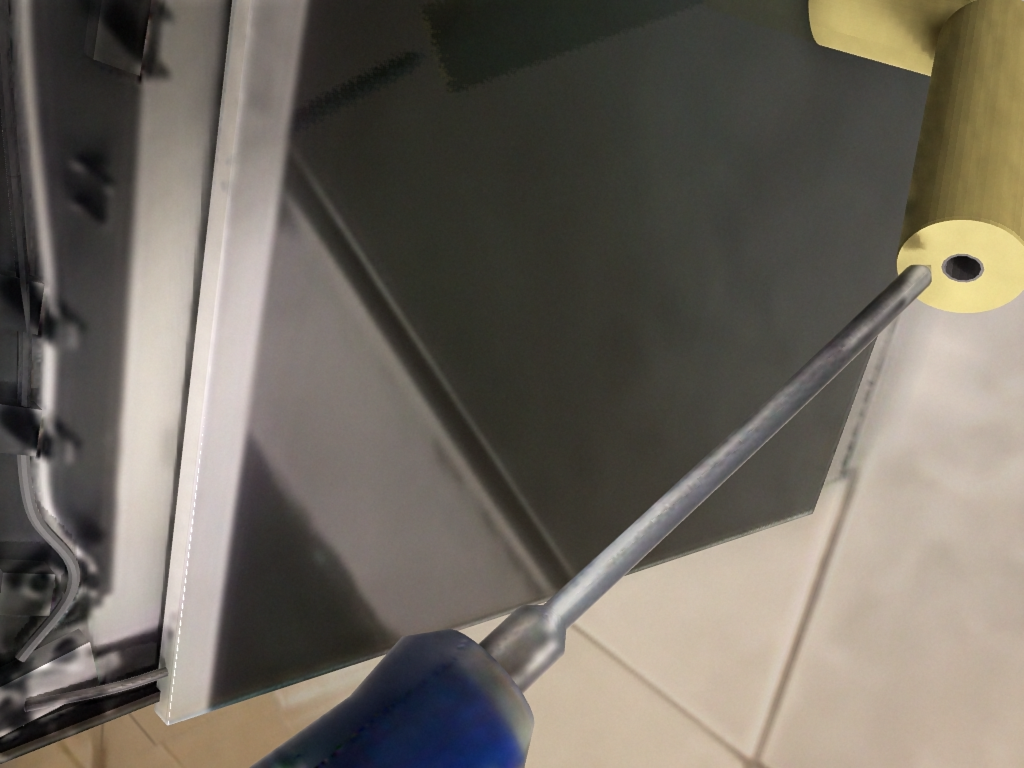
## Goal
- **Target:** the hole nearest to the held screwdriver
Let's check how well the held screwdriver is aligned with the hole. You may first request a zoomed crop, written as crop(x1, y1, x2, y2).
crop(760, 170, 1020, 430)
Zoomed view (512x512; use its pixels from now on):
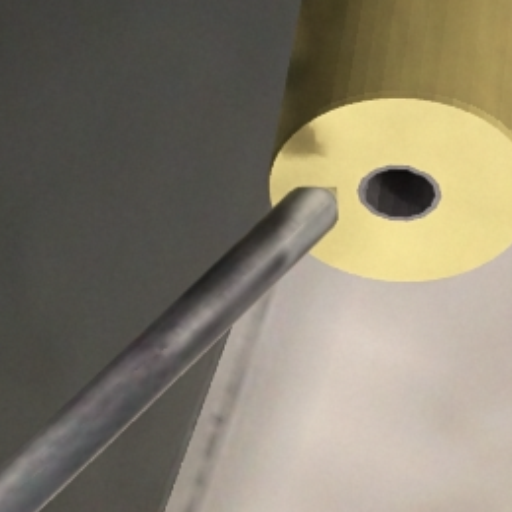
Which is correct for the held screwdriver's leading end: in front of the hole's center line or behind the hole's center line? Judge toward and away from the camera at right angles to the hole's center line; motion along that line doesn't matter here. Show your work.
Leading end at (336, 186), hole at (399, 193)
Gap along the axis ≈ 2.3 mm
Pushed straight in, it lands at (340, 163)
Its miss has a component of 23.6 px toward the viewer
Scale that way ≈ 10.52 px/mm
Offset = 23.6 / 10.52 = 2.2 mm
=> In front
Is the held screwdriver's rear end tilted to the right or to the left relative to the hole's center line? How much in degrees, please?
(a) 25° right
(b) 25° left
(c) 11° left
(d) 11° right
b
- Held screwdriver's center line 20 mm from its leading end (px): (173, 344)
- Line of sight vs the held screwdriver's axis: 46°
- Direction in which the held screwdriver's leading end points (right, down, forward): [0.69, -0.57, 0.44]
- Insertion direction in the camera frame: [0.32, -0.74, 0.59]
